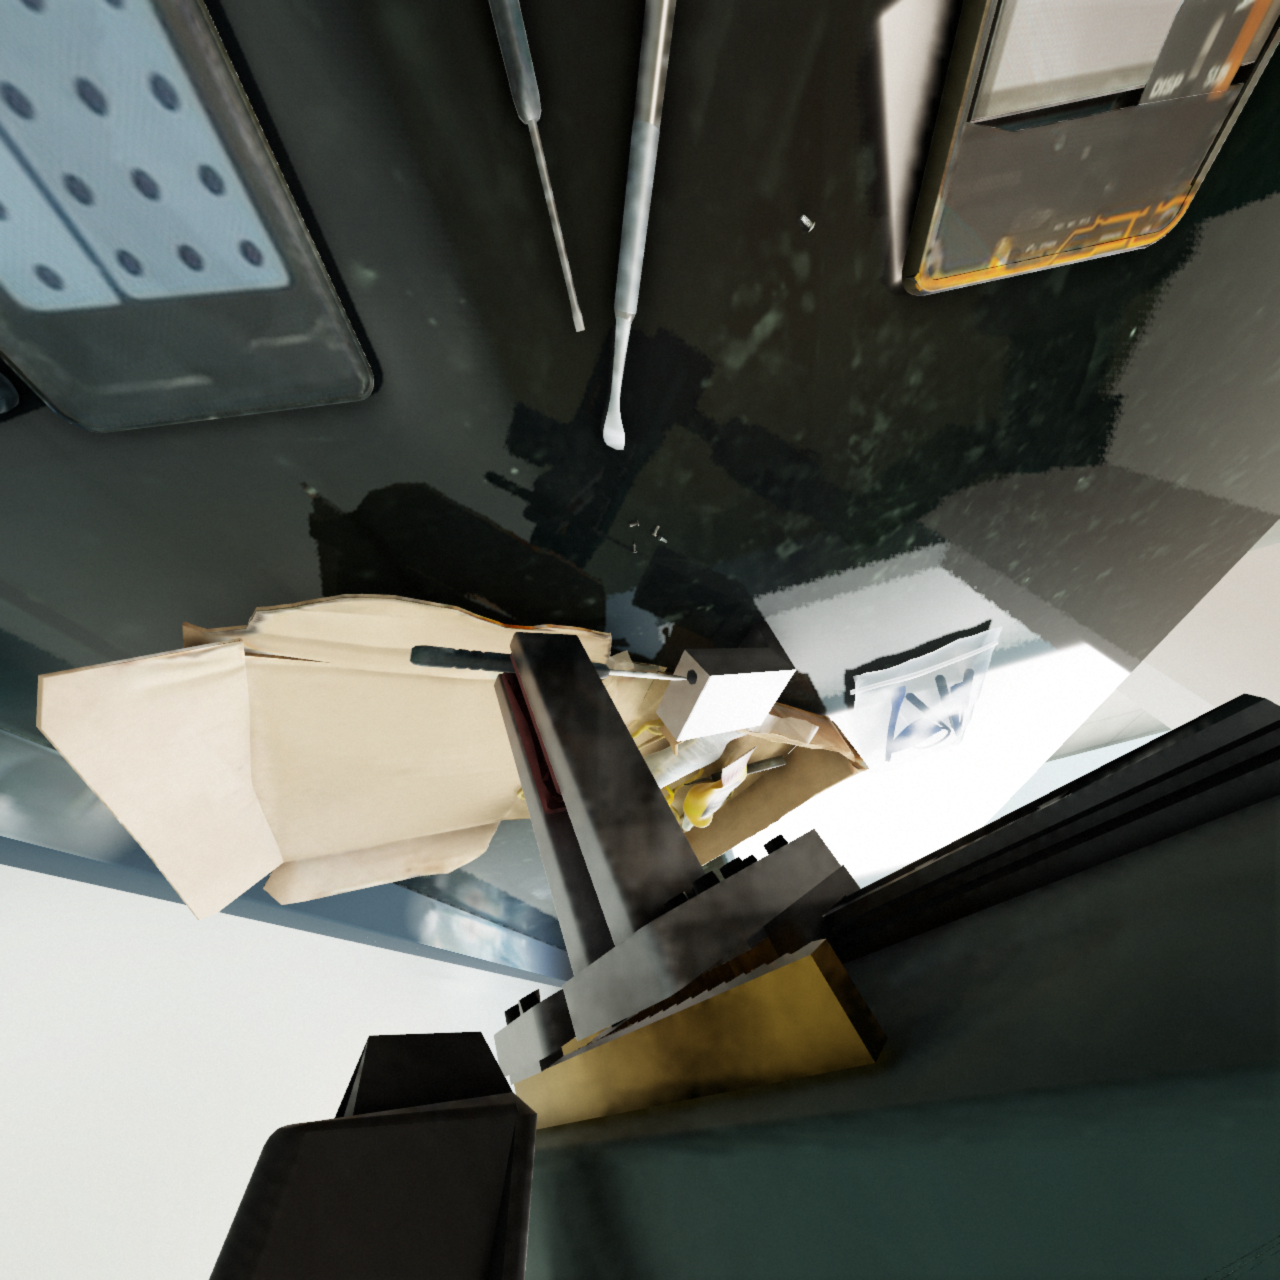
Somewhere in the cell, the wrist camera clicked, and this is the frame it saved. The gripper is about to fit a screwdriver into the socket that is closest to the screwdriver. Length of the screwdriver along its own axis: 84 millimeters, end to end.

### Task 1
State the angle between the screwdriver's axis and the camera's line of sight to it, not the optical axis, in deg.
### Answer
48.7°
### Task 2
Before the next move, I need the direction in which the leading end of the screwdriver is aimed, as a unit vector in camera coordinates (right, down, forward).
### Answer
[0.82, 0.12, 0.56]
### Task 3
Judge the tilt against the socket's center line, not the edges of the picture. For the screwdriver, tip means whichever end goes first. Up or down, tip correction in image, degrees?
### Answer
Up 6.9°
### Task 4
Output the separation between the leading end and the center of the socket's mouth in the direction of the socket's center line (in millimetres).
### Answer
3.1 mm
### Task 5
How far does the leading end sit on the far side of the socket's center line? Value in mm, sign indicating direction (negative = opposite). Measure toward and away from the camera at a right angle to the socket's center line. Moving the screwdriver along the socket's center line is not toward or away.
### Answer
-0.3
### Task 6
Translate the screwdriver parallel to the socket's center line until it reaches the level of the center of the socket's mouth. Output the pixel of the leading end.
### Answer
[692, 678]
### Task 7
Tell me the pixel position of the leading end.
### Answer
[686, 678]
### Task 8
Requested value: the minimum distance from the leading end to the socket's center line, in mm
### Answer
0.5 mm
